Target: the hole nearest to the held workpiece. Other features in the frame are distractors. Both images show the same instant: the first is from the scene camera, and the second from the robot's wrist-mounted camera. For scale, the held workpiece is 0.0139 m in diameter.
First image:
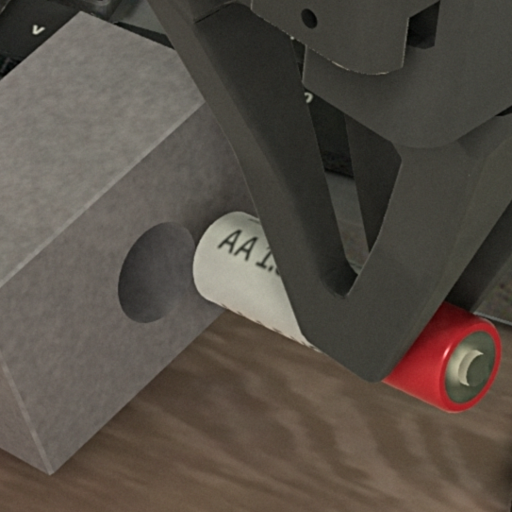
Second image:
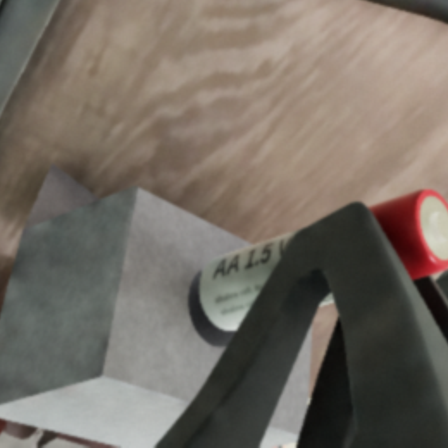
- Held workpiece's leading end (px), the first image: (223, 254)
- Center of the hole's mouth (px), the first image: (157, 272)
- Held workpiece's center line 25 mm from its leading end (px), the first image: (346, 310)
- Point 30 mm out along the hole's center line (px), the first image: (300, 341)
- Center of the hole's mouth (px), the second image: (217, 305)
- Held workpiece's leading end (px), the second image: (224, 293)
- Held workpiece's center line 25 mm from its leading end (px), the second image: (327, 261)
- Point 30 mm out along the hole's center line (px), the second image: (336, 269)
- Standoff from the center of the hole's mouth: 8.4 mm
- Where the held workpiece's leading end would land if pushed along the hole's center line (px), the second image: (192, 303)
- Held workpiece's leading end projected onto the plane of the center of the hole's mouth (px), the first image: (184, 236)
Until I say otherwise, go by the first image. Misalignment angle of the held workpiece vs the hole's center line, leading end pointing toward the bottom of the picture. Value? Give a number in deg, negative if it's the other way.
1
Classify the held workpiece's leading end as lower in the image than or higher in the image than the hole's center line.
Higher
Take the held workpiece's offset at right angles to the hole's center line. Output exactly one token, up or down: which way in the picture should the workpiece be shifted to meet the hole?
down
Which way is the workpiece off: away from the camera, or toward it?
away
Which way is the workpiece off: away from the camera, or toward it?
away
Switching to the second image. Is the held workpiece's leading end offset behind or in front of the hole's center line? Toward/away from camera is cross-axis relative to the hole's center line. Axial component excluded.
In front
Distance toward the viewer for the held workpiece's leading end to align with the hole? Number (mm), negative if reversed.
-6.7
